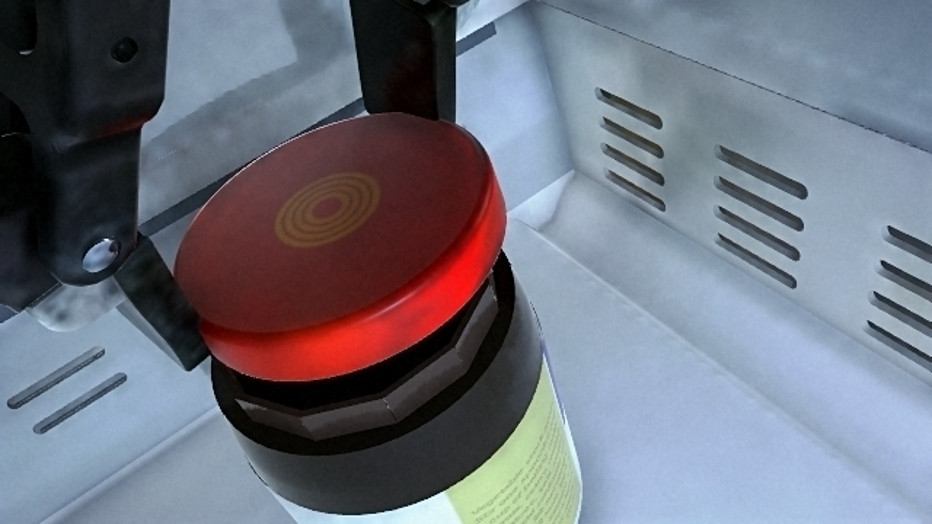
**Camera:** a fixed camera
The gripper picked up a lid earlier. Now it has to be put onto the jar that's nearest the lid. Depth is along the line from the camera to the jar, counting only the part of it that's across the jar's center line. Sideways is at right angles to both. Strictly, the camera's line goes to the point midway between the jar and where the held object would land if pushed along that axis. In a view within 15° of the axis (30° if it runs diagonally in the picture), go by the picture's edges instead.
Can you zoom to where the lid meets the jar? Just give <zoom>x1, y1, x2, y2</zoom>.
<zoom>120, 40, 590, 510</zoom>
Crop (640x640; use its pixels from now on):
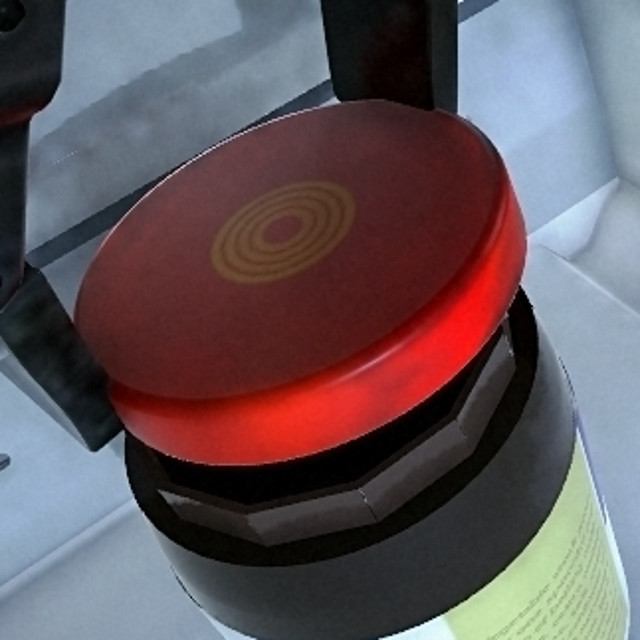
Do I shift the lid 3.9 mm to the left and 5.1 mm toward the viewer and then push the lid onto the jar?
Yes. It's already straight, so go ahead.
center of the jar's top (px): [309, 340]
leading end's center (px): [312, 286]
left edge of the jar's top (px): [123, 434]
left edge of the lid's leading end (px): [107, 391]
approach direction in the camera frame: [0.25, 0.70, 0.67]
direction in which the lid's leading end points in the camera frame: [0.27, 0.70, 0.66]
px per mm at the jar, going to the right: 7.1
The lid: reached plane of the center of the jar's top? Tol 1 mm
no
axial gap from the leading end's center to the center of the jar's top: 4.5 mm
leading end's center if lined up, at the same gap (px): [298, 319]
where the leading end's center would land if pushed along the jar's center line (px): [323, 308]
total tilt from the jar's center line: 2°
